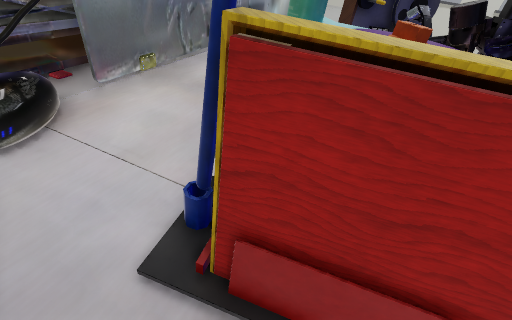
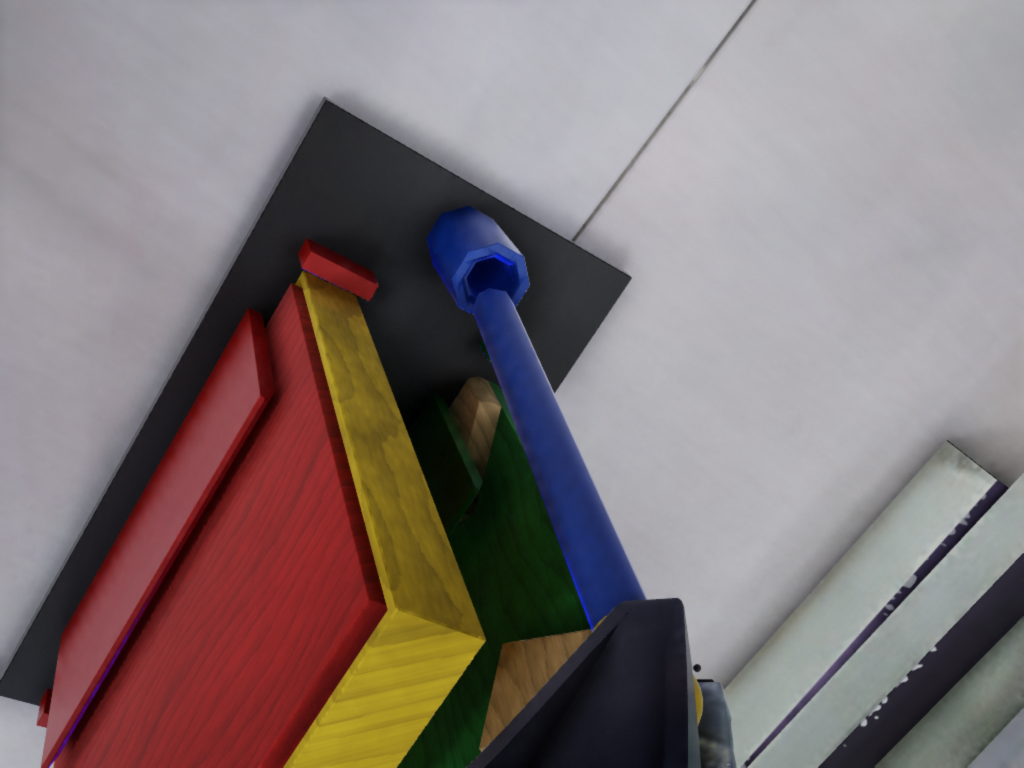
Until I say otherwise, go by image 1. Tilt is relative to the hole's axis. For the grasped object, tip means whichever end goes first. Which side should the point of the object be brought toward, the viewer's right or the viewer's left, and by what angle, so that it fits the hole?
The viewer's right, 4°
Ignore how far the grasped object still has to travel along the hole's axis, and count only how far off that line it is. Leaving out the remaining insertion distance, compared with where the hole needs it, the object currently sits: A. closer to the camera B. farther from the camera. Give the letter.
A
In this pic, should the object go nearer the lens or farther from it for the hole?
Farther
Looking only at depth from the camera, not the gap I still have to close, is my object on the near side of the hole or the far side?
It's on the near side.
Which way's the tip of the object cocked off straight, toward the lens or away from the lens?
Away
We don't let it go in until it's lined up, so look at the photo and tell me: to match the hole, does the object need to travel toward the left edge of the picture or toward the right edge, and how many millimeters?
Toward the left edge, 3.3 mm
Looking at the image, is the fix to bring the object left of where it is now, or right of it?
The fix is to bring it left.
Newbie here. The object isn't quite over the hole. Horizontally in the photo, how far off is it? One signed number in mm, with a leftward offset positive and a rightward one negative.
-3.3 mm
